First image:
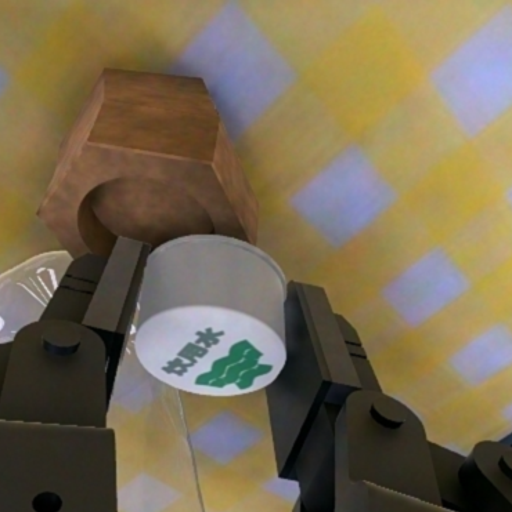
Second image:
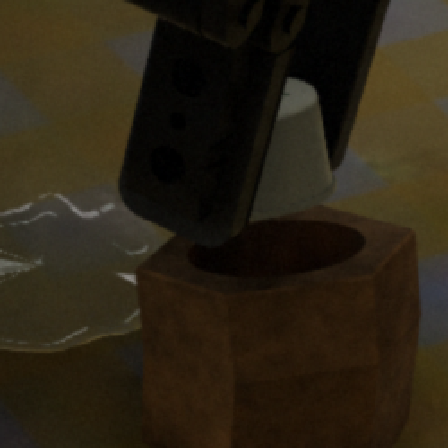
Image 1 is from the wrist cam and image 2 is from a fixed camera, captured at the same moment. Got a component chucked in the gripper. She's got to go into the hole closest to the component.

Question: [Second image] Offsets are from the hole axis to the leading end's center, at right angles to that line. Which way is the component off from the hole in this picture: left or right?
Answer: left
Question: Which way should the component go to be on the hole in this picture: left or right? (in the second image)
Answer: right
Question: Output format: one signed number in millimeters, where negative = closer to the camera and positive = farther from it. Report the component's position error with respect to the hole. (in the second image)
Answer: -16.7
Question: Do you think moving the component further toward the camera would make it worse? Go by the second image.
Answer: Yes
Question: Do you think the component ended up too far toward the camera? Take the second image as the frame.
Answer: Yes
